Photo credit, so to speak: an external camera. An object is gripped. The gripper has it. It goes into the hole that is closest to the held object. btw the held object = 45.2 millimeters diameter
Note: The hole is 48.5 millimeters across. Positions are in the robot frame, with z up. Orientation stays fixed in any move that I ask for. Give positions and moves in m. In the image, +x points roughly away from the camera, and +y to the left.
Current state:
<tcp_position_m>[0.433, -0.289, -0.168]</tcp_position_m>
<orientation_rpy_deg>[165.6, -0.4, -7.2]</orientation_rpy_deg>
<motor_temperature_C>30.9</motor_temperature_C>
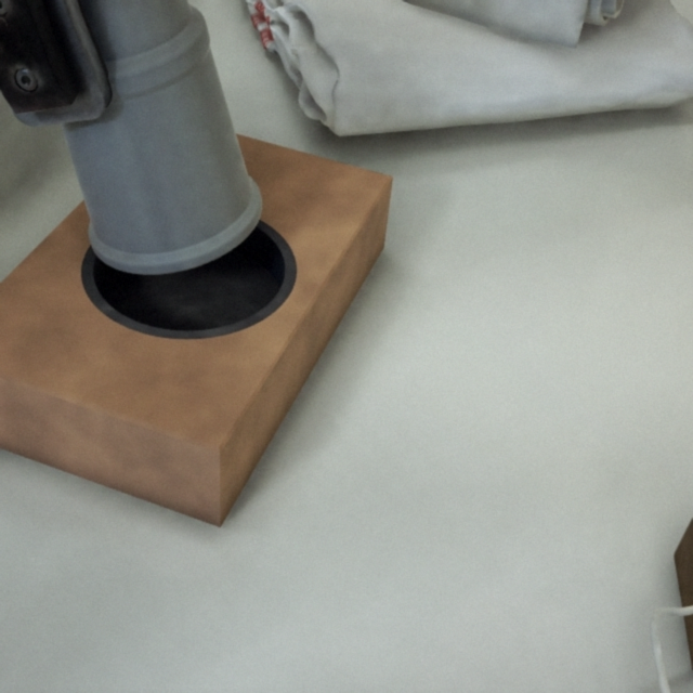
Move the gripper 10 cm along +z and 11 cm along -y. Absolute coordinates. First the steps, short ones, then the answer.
Now at [0.433, -0.289, -0.168]
Move by [0.000, -0.110, 0.100]
x: 0.433 + 0.000 = 0.433
y: -0.289 - 0.110 = -0.399
z: -0.168 + 0.100 = -0.068
=> [0.433, -0.399, -0.068]

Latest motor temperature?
30.9 C

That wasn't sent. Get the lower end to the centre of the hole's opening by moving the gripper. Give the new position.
[0.423, -0.293, -0.174]
